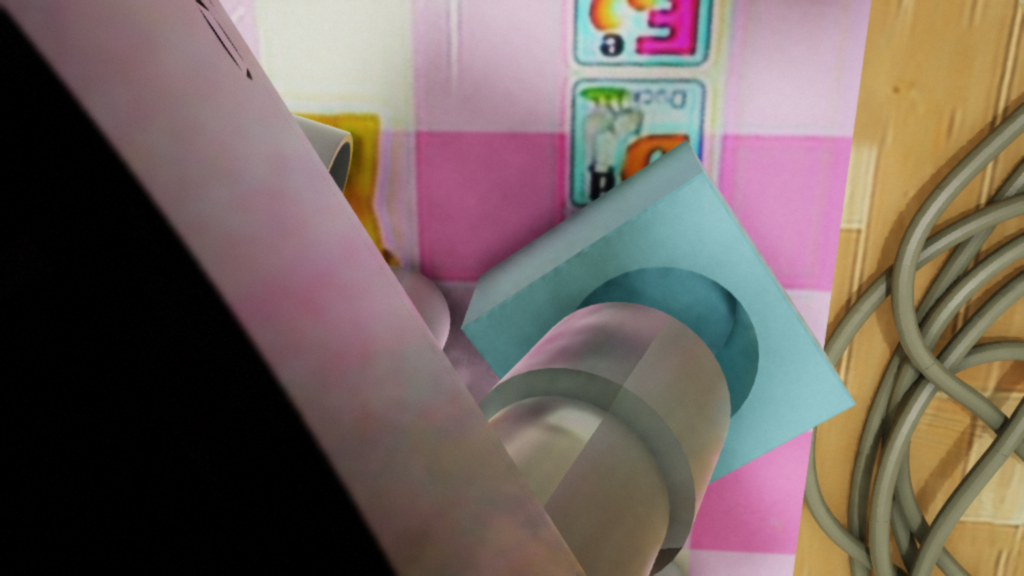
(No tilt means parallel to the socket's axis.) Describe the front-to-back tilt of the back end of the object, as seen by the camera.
Leaning toward the camera
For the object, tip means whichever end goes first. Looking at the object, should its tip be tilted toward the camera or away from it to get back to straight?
toward
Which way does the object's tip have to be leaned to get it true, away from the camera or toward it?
Toward
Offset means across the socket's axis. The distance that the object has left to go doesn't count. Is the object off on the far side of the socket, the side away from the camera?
No
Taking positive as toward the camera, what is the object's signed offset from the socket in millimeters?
+2.8 mm
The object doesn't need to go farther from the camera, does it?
Yes, it does.
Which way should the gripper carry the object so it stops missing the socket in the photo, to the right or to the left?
It should carry it to the right.
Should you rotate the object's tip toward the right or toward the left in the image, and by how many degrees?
Toward the left, 17°
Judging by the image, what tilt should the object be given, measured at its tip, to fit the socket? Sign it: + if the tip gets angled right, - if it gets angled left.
-17°
